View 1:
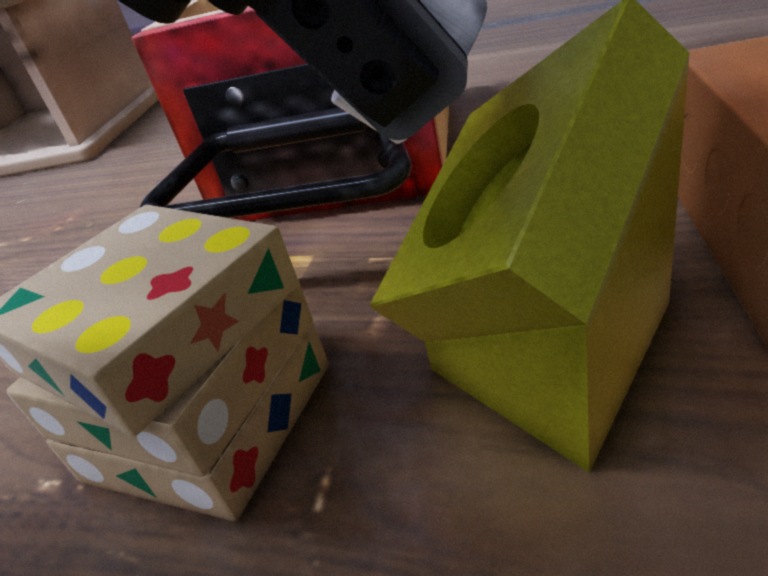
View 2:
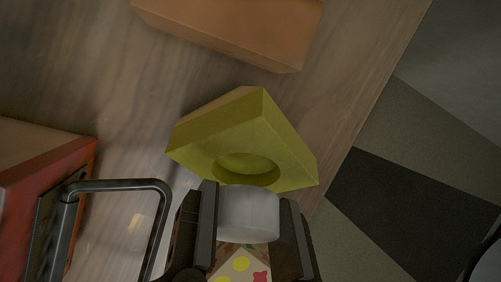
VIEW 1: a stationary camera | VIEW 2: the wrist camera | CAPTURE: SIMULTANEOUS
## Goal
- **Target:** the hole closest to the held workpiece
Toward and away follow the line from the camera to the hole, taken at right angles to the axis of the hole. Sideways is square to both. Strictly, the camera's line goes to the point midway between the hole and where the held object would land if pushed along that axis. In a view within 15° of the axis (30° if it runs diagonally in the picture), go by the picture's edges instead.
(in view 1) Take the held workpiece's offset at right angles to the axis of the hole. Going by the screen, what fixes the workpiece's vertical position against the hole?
Bring it lower
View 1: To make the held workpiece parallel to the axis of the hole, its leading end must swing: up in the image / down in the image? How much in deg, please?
Down, 4.5 degrees
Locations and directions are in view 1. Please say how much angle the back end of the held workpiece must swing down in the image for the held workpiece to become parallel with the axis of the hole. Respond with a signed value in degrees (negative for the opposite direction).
-4.5
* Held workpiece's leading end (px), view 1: (438, 74)
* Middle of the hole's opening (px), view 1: (476, 176)
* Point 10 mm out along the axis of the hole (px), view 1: (445, 152)
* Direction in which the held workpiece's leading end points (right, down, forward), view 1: [0.84, 0.46, 0.28]
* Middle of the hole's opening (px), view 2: (245, 172)
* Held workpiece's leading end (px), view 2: (243, 198)
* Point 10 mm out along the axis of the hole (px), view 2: (244, 187)
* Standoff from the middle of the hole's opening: 23 mm
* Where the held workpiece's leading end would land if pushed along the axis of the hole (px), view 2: (246, 161)
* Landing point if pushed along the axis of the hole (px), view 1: (510, 133)
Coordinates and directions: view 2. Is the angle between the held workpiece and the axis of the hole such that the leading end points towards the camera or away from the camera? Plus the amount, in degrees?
Towards, 4.5 degrees
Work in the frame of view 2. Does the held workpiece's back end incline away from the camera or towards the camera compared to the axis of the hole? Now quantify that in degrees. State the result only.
Away, 4.5 degrees
